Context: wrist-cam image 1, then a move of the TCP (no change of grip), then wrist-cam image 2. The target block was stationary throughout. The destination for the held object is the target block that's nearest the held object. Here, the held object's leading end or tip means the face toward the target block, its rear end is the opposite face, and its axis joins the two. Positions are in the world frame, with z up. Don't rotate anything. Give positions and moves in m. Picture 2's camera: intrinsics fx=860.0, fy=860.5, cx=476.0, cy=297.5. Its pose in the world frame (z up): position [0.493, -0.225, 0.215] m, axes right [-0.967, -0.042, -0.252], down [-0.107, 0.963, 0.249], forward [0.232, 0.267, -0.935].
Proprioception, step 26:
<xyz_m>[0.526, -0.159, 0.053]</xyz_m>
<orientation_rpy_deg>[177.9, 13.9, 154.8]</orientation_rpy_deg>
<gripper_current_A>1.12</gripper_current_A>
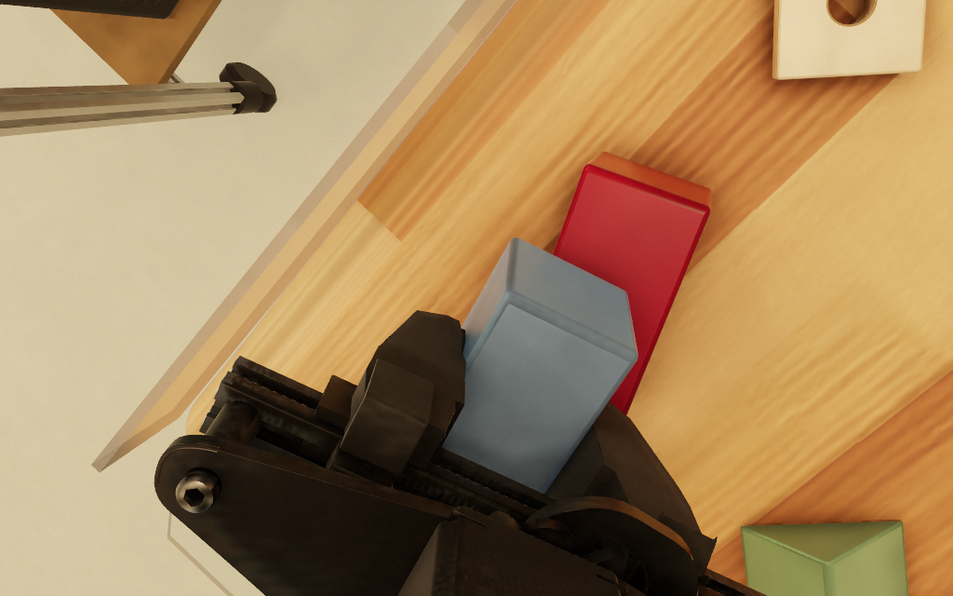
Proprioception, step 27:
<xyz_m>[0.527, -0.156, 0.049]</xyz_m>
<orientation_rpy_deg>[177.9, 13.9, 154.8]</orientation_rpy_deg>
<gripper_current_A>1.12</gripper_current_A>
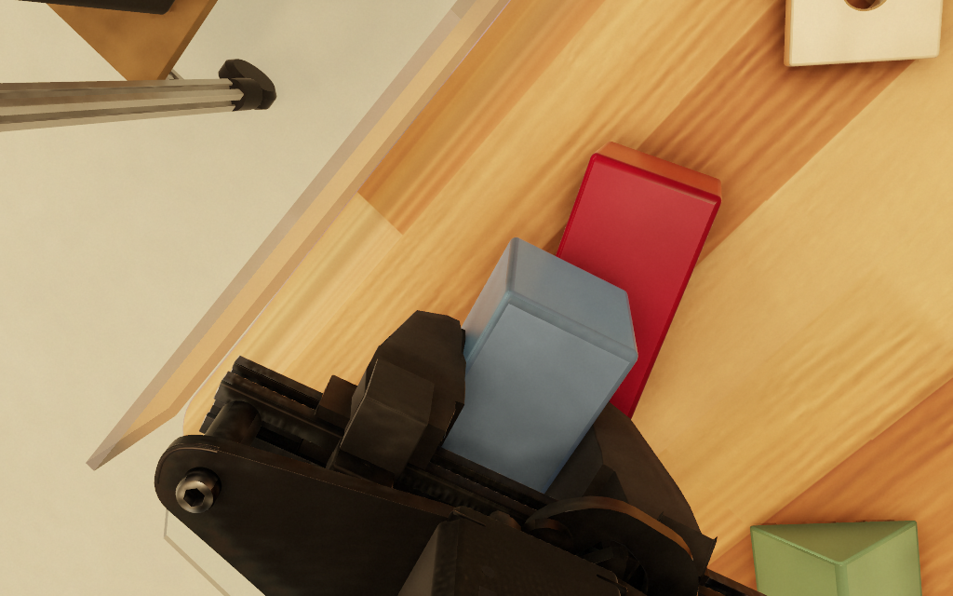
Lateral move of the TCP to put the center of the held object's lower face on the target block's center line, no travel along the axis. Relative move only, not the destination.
[-0.020, -0.015, 0.000]
